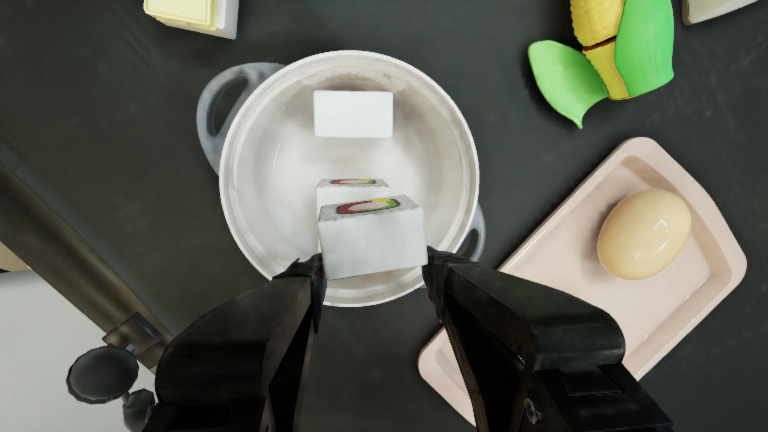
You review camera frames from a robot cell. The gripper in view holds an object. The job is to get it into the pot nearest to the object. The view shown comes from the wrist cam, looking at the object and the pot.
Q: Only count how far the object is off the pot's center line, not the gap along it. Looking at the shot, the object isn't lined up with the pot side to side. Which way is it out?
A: Right
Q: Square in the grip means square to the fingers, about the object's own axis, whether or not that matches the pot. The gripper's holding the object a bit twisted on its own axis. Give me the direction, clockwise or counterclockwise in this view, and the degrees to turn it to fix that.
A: Clockwise, 7°
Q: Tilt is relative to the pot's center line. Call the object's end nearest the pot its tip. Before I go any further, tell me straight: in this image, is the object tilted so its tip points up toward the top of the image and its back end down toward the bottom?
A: No
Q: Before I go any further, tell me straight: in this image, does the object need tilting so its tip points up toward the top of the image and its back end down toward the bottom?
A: Yes
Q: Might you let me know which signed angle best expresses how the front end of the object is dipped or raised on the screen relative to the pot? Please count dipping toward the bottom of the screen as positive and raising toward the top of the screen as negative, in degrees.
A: +2°
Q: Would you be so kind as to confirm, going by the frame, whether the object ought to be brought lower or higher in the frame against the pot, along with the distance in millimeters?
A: Higher, 13.8 mm
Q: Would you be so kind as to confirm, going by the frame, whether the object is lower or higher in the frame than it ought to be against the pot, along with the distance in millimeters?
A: Lower, 13.8 mm
